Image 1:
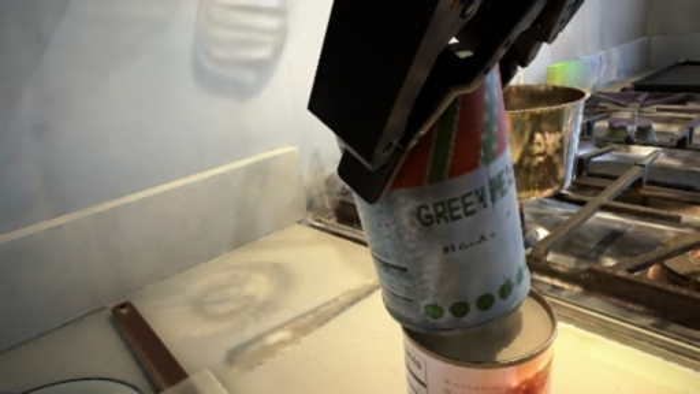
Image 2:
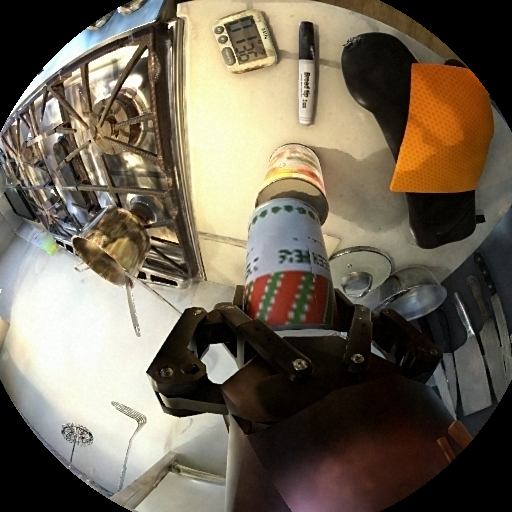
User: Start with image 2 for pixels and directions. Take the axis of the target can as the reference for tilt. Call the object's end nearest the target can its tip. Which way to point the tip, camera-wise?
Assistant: Away from the camera.

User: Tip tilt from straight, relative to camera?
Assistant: 5° toward the camera.

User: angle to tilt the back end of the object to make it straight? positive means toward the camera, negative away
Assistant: +5°

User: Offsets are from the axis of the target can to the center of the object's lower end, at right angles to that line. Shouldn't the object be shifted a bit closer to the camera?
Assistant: Yes

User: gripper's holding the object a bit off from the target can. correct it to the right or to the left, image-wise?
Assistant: to the right

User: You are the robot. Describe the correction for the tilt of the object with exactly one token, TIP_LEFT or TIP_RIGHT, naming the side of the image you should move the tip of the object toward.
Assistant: TIP_RIGHT
